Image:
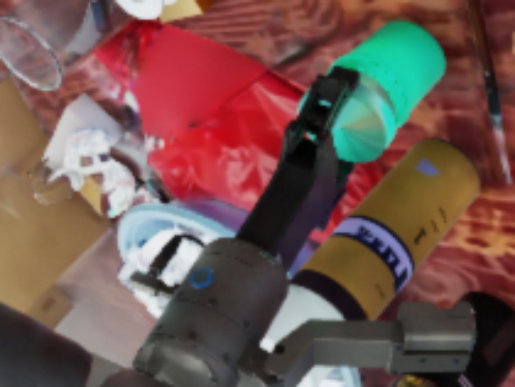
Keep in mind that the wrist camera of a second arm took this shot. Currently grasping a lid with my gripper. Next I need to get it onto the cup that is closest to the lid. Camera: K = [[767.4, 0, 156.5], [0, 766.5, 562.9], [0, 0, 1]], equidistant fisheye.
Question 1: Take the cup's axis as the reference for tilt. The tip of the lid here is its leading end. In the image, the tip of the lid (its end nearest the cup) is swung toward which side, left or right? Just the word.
left
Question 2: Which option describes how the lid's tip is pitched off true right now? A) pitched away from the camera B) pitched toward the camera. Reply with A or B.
A
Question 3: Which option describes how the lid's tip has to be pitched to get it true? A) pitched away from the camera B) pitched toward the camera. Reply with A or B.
B
